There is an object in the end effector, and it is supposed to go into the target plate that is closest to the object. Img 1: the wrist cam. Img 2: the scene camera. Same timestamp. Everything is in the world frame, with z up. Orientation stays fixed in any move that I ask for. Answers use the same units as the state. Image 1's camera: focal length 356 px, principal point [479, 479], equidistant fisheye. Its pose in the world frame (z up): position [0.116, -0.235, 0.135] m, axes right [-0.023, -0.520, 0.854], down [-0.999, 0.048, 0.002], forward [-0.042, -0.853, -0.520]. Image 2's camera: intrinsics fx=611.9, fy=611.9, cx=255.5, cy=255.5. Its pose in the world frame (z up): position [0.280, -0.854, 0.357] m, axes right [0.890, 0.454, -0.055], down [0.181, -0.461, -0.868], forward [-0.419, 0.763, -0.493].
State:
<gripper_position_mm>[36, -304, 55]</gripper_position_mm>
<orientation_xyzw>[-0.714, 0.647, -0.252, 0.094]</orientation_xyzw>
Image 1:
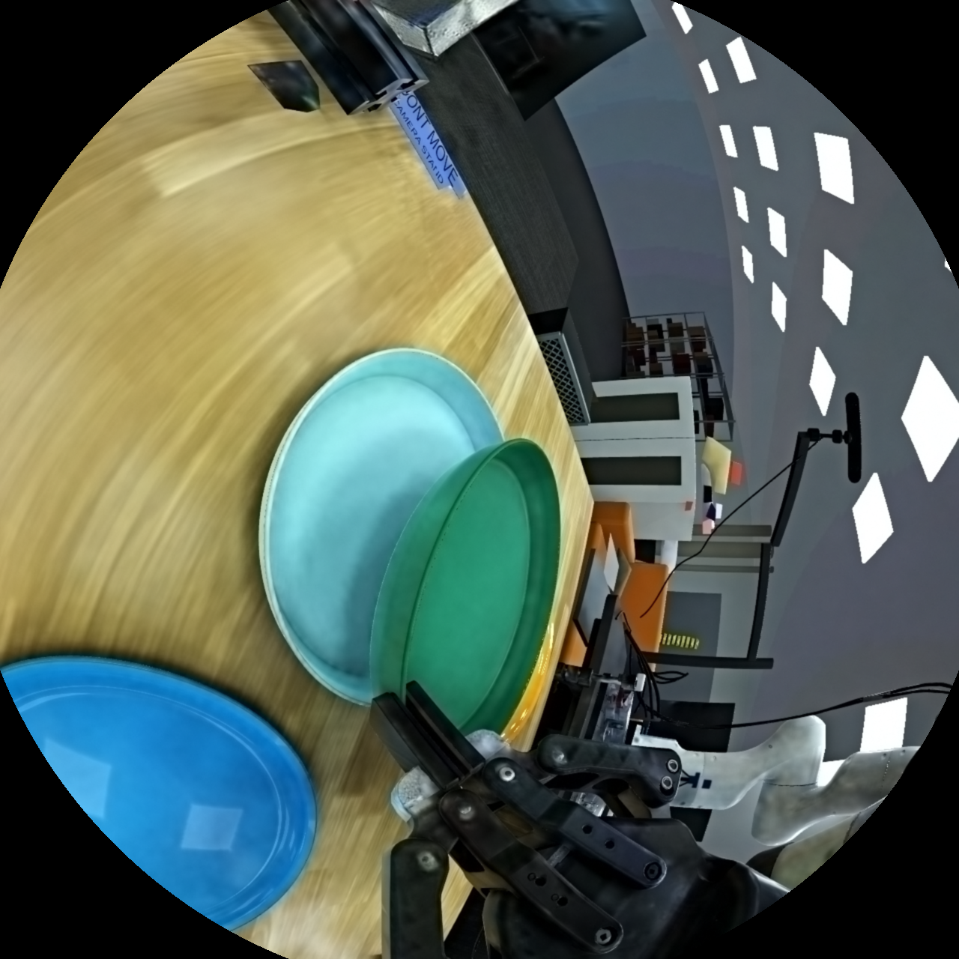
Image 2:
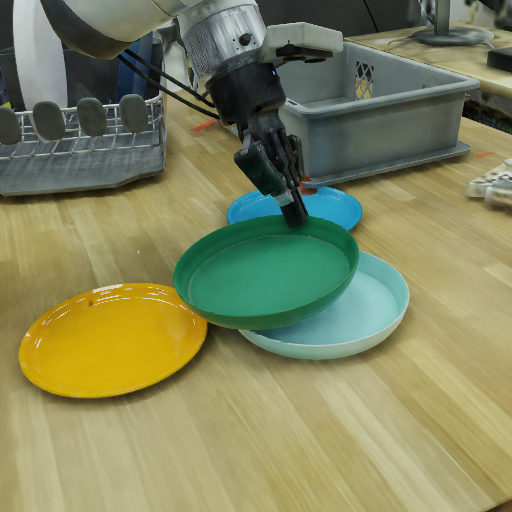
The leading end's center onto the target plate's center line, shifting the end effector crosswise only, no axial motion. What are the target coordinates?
[80, -288, 55]

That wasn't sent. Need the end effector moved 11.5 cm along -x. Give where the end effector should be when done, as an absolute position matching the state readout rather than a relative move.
[-79, -304, 55]

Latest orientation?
[-0.714, 0.647, -0.252, 0.094]
